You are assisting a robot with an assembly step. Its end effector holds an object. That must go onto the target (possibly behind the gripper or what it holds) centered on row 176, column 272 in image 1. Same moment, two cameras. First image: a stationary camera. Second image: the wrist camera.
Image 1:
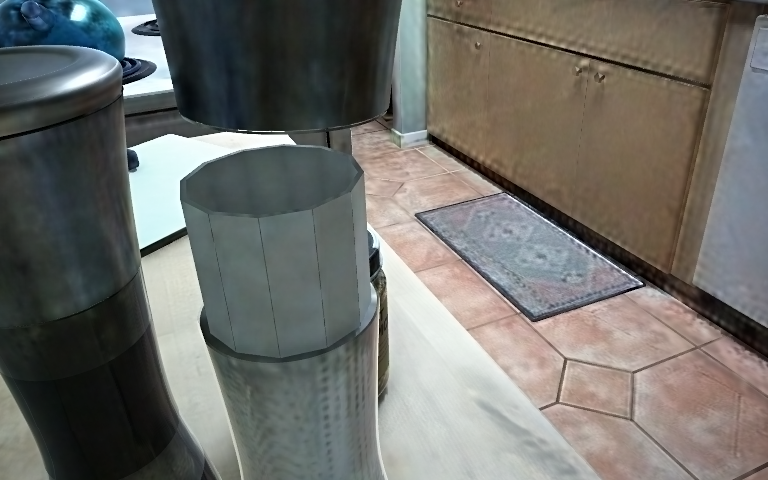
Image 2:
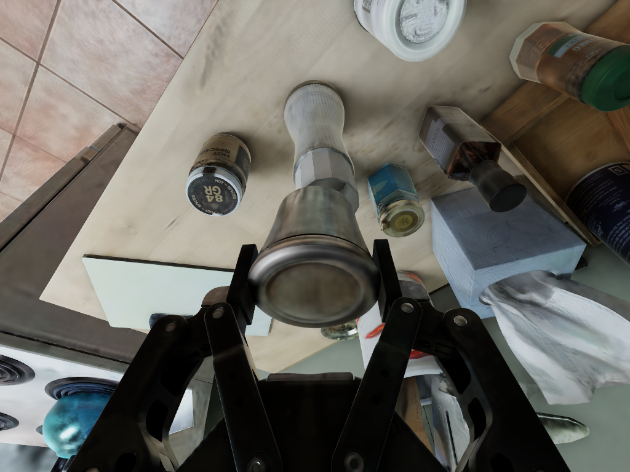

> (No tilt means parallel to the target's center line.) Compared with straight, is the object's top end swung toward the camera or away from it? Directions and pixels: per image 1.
The top end is swung away from the camera.
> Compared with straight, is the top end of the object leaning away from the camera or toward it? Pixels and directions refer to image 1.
Away
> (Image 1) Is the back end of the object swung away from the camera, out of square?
Yes
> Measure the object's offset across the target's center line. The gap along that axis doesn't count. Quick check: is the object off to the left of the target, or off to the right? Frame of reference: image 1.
It's off to the right.
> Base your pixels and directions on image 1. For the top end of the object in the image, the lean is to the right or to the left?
right
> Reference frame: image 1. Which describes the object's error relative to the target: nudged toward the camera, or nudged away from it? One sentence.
It's nudged away from the camera.
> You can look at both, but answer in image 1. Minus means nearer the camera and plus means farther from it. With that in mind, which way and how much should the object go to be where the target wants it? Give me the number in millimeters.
-7.2 mm
